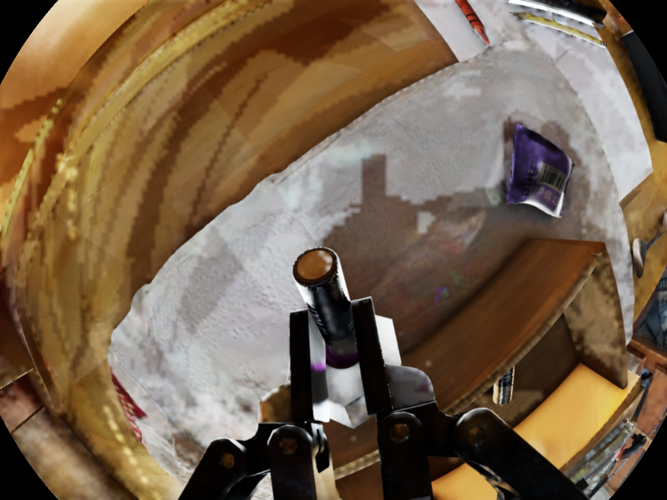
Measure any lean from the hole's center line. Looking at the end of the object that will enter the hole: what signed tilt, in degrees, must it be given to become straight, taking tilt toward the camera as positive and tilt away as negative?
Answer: 9°
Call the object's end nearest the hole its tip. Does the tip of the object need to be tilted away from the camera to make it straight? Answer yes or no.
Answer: no
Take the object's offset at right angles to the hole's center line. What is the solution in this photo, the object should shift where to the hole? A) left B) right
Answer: A
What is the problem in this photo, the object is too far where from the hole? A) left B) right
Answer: B
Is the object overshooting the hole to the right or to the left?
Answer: right
